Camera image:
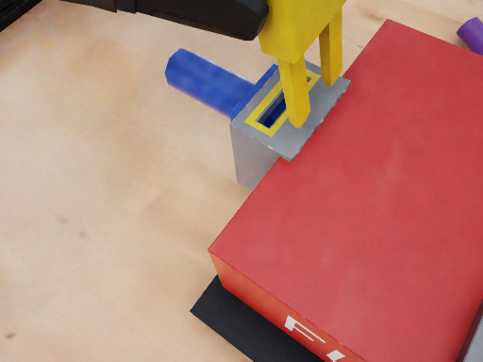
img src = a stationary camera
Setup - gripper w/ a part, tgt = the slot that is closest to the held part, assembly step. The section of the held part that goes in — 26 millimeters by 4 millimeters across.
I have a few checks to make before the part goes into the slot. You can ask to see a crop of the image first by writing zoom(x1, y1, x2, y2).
zoom(120, 0, 420, 300)
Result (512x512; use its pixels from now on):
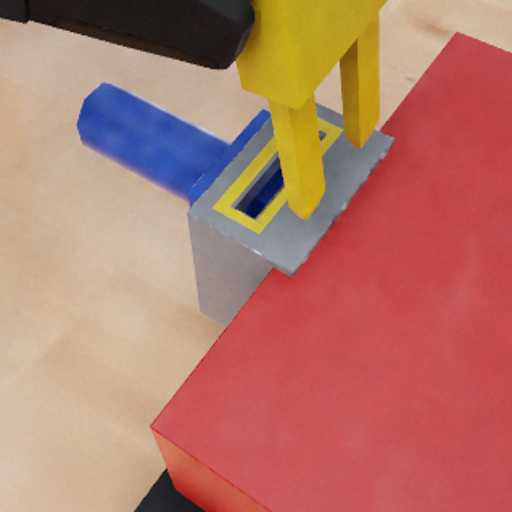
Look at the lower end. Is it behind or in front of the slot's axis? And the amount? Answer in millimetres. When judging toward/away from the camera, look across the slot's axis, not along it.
in front, 9.5 mm
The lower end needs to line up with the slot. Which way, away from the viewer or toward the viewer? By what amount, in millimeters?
away, 9.5 mm
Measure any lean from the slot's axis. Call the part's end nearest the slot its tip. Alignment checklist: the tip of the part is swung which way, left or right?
right
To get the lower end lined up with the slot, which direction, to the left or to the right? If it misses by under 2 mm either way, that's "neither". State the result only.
left
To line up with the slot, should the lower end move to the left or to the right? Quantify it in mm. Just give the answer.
left, 11.6 mm
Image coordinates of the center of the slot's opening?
(279,167)
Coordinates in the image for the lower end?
(336,175)
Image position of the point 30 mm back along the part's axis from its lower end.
(325,52)
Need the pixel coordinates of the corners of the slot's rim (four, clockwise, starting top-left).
(301,120), (326,132), (255,219), (229,205)
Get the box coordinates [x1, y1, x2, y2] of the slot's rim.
[229, 120, 326, 219]
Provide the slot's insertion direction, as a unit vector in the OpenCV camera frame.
[0.05, 0.47, 0.88]
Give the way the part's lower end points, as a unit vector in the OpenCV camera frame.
[0.22, 0.47, 0.86]
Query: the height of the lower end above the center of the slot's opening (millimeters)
10.8 mm
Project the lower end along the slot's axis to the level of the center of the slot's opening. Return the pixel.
(330,208)
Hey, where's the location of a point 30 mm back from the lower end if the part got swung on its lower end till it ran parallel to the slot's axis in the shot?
(359,49)
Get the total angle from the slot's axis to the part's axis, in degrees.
10°
